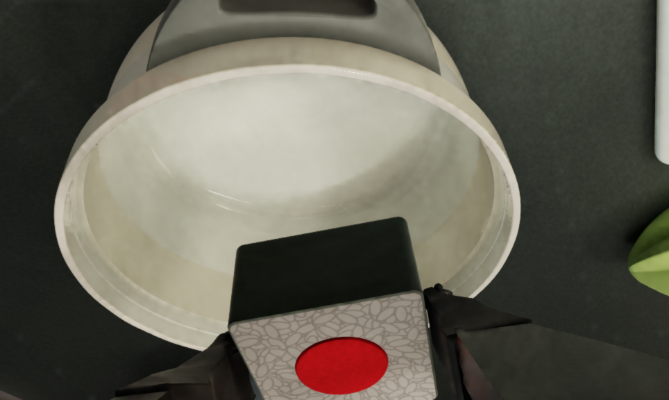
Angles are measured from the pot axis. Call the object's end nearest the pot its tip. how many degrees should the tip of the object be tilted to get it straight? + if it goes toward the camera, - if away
+8°
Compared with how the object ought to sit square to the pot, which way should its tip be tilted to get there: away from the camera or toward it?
Toward it
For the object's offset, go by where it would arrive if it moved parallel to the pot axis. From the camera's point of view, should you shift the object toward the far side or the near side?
The far side
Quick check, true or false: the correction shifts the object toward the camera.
False
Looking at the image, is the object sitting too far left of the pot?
No
